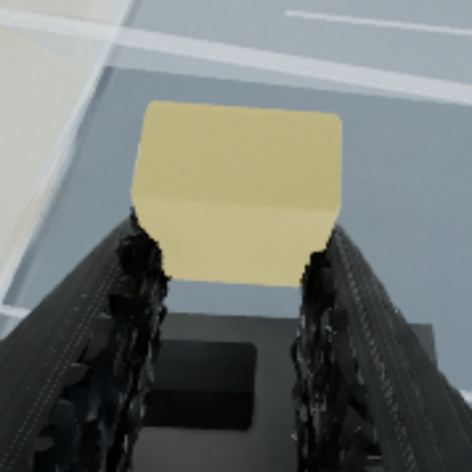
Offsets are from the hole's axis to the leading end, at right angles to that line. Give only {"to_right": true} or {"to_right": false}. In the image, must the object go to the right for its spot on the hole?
{"to_right": false}
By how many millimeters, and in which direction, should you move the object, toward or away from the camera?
3.0 mm toward the camera
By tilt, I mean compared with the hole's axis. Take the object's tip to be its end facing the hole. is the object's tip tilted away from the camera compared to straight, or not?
yes
